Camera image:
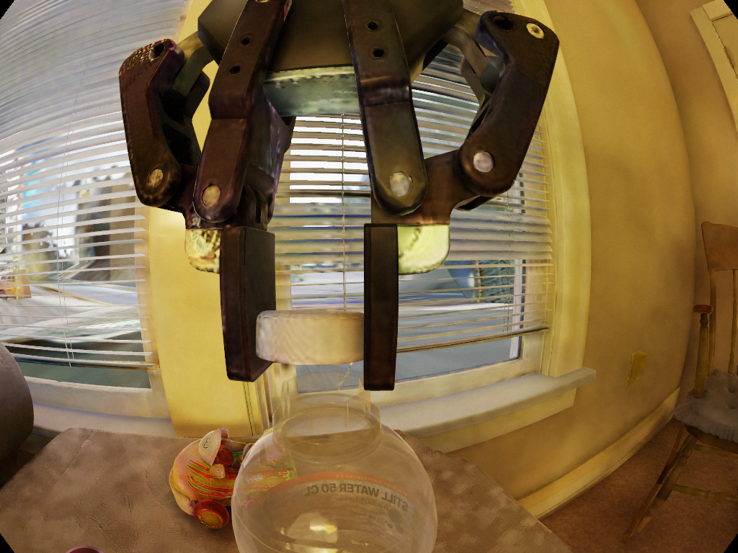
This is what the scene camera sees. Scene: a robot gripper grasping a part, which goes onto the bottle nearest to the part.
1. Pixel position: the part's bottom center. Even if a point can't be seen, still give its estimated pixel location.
(313, 354)

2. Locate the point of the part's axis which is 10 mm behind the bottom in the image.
(313, 315)

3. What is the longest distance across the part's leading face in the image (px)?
114 px

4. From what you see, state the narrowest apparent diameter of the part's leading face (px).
19 px

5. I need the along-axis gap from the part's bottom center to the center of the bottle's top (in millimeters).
8.3 mm

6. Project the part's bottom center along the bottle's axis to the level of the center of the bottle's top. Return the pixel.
(314, 384)

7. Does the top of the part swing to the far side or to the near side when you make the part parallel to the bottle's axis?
near side

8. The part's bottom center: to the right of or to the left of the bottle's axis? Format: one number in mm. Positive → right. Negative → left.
-2.6

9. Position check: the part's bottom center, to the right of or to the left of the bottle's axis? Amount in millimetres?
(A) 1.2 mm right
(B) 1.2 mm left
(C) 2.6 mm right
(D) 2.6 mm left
D

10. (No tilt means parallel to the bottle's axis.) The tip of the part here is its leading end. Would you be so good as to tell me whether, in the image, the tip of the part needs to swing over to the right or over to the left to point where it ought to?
It needs to swing 1.9° over to the right.

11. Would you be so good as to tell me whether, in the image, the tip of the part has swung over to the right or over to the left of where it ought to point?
It has swung 1.9° over to the left.
